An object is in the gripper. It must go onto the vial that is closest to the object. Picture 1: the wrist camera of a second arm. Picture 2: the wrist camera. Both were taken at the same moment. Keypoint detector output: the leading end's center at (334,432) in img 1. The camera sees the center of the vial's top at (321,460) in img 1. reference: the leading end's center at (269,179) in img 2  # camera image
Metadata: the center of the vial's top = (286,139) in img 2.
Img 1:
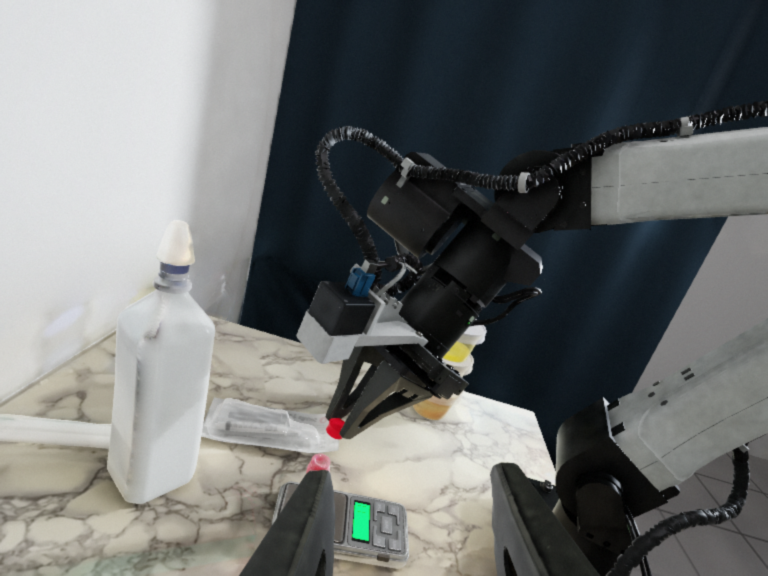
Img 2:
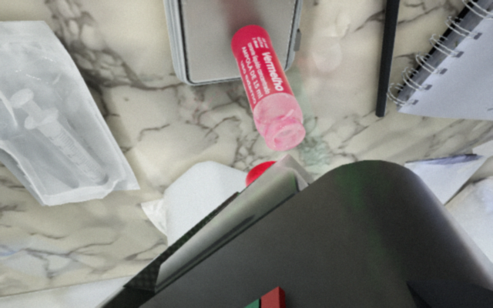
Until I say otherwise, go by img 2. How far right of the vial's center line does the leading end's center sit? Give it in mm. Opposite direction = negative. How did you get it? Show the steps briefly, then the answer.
Leading end at (269,179), vial at (286,139)
Gap along the axis ≈ 19.5 mm
Pushed straight on, it lands at (255,134)
Its miss has a component of 27.8 px left
Scale that way ≈ 2.71 px/mm
Offset = 27.8 / 2.71 = 10.3 mm
=> -10.3
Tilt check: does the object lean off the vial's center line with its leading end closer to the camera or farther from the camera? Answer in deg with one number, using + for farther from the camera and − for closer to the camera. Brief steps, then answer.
Leading end at (269,179)
10 mm back along its center line: (275,200)
If it were straight, that would be at (277,205)
The difference has a component of 3.9 px closer to the camera
At about 1.48 px/mm, that's 3.9 / 1.48 = 2.6 mm
Its tail end leans asin(2.6 / 10) = 15° that way, so its leading end points farther from the camera
=> +15
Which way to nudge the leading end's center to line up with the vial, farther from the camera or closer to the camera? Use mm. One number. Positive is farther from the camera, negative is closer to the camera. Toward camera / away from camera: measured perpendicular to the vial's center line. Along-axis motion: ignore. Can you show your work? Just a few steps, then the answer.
Img 2: leading end at (269,179), vial at (286,139)
Img 1: leading end at (334,432), vial at (321,460)
Let g be the gap along the axis, d the offset away from img 2's camera, and s the offset to the right in img 2
s ≈ -10.3 mm
In img 2 it looks 10.4 mm out along the axis: 0.81 g + 0.59 d + 0.03 s = 10.4
In img 1 it looks 4.4 mm across the axis (right is positive): -0.93 d + 0.36 s = 4.4
Solving: g = 19.6 mm, d = -8.7 mm
=> +8.7
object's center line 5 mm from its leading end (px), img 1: (337,428)
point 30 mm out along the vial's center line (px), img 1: (329,431)
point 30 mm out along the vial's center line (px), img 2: (311,207)
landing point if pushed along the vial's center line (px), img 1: (329,450)
